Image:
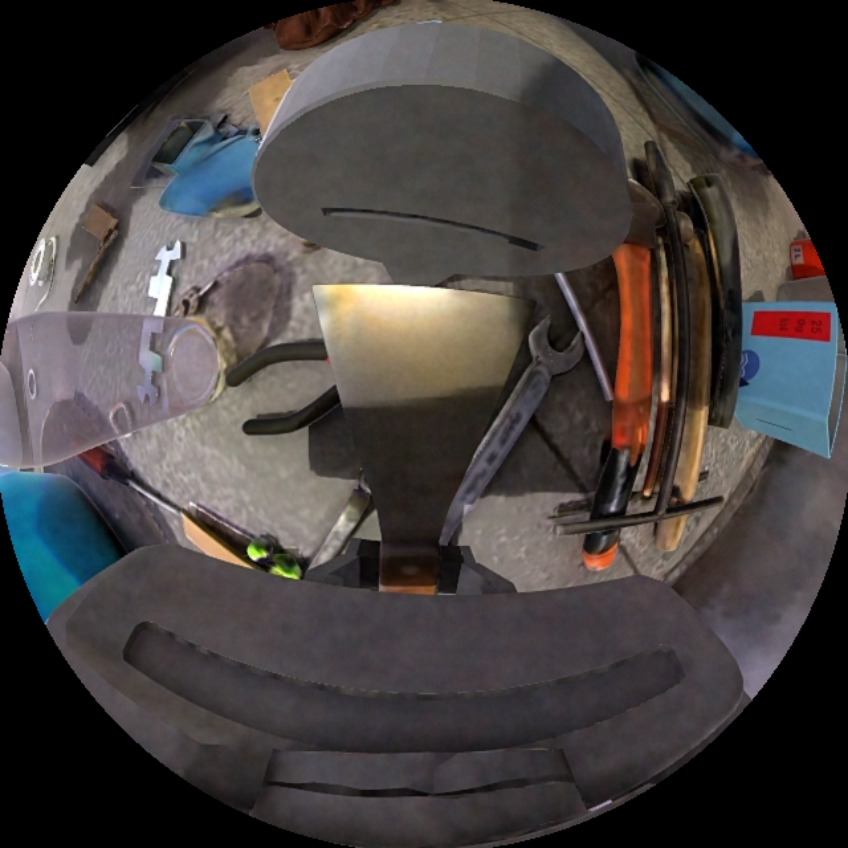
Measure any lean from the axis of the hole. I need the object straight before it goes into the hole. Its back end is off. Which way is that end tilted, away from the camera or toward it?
Away from the camera.
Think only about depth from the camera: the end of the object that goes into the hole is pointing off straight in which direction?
Toward the camera
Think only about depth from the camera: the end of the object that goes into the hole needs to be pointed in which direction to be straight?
Away from the camera
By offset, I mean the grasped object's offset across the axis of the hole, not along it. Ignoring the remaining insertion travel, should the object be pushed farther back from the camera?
Yes.
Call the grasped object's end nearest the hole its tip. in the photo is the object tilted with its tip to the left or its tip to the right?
left
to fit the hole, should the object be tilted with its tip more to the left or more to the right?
right
